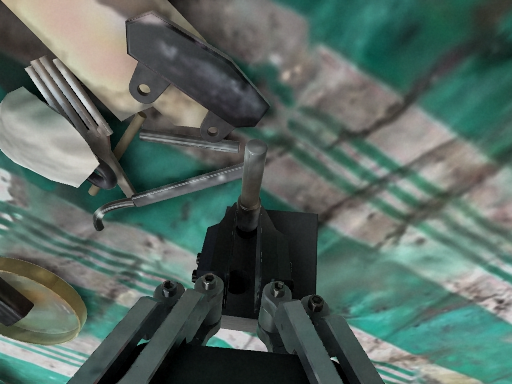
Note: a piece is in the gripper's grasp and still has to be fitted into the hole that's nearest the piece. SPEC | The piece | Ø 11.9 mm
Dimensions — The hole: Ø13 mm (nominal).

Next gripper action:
Swing the piece's tail end 7° left and 2° away from the camera, pivoting on its leading end. Shift the piece 2 mm towards the camera. Then push it straight in.
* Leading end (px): (247, 223)
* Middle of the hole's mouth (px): (247, 228)
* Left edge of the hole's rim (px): (235, 230)
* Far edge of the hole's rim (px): (245, 218)
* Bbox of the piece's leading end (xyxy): [236, 214, 257, 232]
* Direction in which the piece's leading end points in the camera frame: [-0.07, 0.58, 0.81]
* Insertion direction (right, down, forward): [0.06, 0.59, 0.80]
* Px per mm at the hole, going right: 1.8
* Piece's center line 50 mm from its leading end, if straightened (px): (237, 163)
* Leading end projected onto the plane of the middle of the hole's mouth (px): (247, 225)
